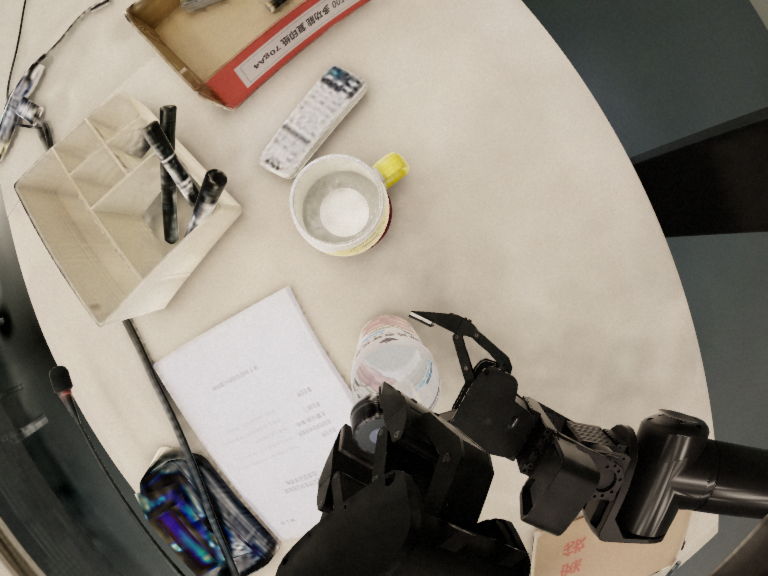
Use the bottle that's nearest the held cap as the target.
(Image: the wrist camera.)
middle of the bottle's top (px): (400, 409)
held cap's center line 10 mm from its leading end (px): (378, 424)
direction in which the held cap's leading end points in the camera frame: [-0.10, -0.32, 0.94]
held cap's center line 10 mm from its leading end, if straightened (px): (377, 420)

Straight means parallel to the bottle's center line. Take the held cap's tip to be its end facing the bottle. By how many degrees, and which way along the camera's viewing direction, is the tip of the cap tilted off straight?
15° toward the camera

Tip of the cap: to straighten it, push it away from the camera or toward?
Away

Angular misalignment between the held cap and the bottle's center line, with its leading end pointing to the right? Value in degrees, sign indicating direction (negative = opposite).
-3
